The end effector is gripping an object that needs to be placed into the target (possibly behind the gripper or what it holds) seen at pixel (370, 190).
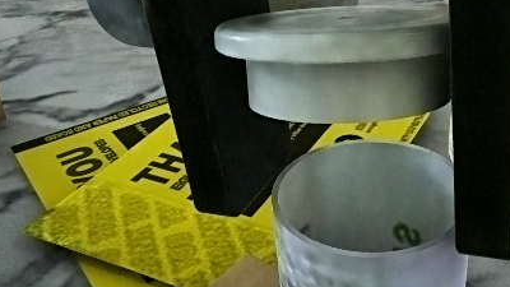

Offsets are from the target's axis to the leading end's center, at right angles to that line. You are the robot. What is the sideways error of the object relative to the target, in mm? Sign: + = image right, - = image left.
-3 mm

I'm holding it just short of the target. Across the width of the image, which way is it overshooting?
To the left.

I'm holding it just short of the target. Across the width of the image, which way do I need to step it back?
To the right.

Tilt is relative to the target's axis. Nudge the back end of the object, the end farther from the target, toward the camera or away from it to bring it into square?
Toward the camera

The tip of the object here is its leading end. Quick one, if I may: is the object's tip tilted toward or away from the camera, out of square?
Toward

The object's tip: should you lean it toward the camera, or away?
away
